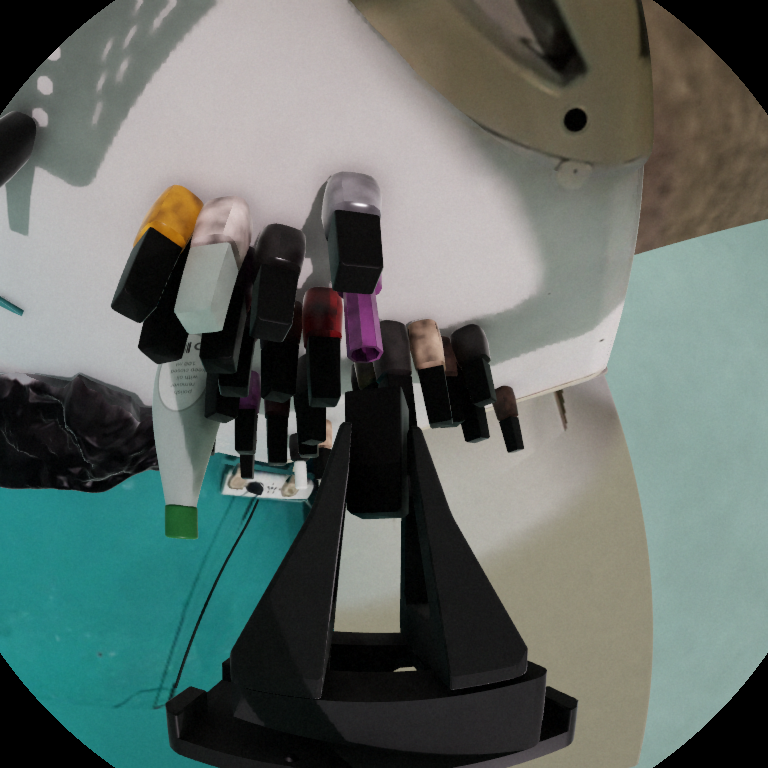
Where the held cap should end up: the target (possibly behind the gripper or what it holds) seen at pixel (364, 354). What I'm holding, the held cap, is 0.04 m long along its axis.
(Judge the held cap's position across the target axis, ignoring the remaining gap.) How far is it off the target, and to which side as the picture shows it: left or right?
3 mm to the right
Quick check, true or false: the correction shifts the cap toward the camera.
False
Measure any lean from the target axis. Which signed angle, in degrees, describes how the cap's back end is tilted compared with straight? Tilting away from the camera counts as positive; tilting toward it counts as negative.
-7°
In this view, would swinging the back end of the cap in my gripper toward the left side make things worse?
Yes
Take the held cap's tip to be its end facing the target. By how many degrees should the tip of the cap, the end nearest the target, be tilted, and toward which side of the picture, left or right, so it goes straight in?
6° to the left
